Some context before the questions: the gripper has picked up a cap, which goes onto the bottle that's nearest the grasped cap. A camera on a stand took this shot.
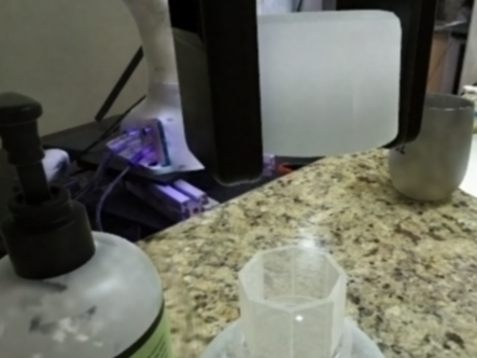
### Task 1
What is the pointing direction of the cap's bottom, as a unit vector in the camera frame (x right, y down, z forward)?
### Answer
[0.04, 0.93, 0.37]
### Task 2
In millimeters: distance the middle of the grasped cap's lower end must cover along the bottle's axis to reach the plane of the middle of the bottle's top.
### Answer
32.7 mm
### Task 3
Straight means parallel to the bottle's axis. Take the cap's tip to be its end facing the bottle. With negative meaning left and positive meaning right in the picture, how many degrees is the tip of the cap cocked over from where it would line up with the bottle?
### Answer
2°
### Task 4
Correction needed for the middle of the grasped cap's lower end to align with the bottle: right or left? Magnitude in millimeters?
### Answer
Left, 3.5 mm
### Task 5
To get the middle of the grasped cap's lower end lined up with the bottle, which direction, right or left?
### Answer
Left
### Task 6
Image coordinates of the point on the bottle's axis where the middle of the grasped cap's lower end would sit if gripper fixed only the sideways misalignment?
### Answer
(293,128)
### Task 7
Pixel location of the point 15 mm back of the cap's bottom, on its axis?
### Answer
(310,42)
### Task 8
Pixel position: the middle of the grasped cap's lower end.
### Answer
(312,133)
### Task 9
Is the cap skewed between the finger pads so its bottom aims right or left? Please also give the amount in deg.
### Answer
0°
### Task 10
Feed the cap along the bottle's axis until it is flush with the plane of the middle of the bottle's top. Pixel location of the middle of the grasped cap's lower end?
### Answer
(309,282)
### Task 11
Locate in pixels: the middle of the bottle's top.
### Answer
(292,274)
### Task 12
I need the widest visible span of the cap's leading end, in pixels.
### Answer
167 px
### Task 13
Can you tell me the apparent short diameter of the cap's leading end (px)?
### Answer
41 px
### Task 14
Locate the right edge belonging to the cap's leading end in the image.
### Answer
(395,130)
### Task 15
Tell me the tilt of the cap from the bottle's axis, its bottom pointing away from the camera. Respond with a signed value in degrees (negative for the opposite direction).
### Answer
-4
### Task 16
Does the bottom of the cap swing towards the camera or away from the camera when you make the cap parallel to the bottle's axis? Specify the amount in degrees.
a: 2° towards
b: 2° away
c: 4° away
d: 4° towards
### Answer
c
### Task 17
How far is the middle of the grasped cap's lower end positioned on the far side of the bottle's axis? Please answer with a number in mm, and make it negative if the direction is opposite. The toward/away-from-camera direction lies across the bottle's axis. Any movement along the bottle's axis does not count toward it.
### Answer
-2.7
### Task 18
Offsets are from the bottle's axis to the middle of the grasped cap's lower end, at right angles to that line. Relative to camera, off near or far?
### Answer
Near
